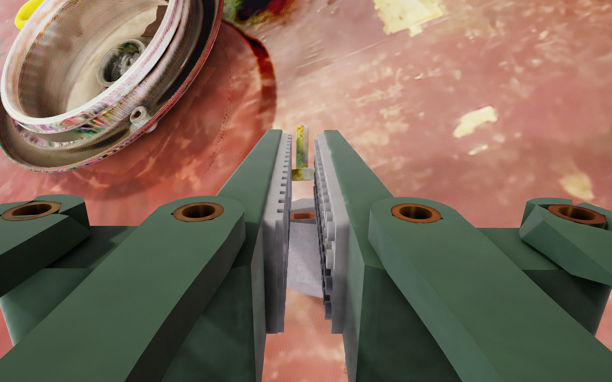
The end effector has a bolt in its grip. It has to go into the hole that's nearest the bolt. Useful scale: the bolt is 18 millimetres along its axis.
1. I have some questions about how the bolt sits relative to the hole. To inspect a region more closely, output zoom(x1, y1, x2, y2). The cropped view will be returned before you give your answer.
zoom(250, 110, 400, 260)
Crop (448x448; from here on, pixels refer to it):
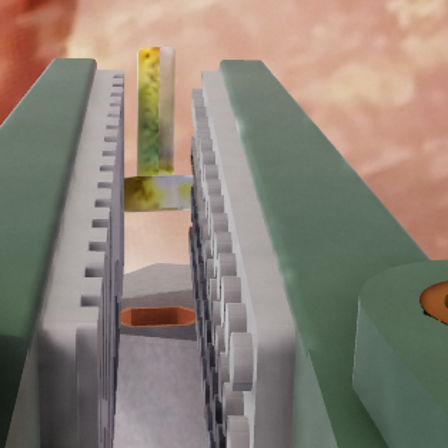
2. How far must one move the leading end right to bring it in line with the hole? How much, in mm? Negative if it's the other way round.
-0.3
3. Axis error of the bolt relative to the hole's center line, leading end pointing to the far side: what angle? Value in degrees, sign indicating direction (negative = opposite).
-7
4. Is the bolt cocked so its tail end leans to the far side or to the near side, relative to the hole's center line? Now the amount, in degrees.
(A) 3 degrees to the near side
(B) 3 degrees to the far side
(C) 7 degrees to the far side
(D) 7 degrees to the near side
C
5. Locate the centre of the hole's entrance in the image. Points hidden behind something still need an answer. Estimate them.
(156, 316)
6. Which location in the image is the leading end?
(155, 211)
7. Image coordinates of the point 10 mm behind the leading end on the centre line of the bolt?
(152, 119)
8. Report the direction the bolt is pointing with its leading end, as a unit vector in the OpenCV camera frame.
[0.04, 1.00, 0.03]
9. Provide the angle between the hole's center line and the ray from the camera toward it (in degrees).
78
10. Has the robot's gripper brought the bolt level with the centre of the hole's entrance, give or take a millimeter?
No
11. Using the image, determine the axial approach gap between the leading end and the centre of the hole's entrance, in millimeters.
11.5
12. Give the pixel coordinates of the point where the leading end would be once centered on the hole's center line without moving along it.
(152, 212)
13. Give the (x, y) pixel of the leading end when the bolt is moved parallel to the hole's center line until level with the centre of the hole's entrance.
(159, 315)
